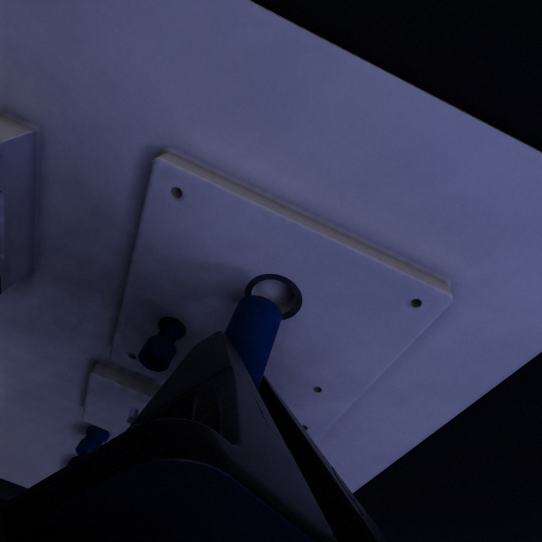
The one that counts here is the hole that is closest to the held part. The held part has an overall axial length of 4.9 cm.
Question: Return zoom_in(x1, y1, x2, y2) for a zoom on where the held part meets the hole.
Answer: zoom_in(170, 240, 320, 390)
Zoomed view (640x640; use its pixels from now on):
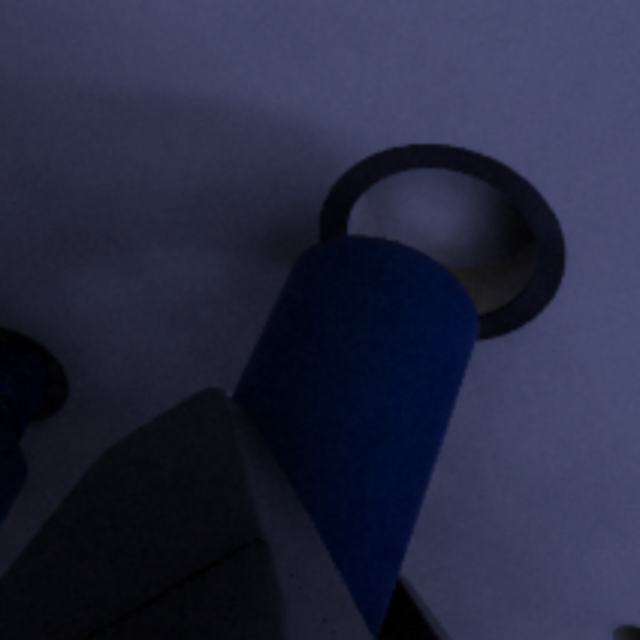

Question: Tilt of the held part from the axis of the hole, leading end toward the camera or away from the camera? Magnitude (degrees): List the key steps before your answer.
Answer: Leading end at (384, 302)
20 mm back along its center line: (305, 500)
If it were straight, that would be at (329, 481)
The difference has a component of 27.4 px away from the camera
At about 9.44 px/mm, that's 27.4 / 9.44 = 2.9 mm
Its tail end leans asin(2.9 / 20) = 8° that way, so its leading end points toward the camera
Final answer: 8° toward

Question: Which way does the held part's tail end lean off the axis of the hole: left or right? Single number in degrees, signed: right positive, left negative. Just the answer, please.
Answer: -4

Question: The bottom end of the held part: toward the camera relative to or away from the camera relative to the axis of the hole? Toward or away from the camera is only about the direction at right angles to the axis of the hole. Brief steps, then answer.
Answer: Leading end at (384, 302), hole at (440, 247)
Gap along the axis ≈ 11.8 mm
Pushed straight in, it lands at (411, 217)
Its miss has a component of 21.0 px toward the camera
Scale that way ≈ 8.84 px/mm
Offset = 21.0 / 8.84 = 2.4 mm
Final answer: toward

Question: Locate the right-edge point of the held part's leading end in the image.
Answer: (478, 335)

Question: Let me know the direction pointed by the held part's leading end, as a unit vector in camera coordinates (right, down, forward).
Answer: [0.26, -0.64, 0.72]
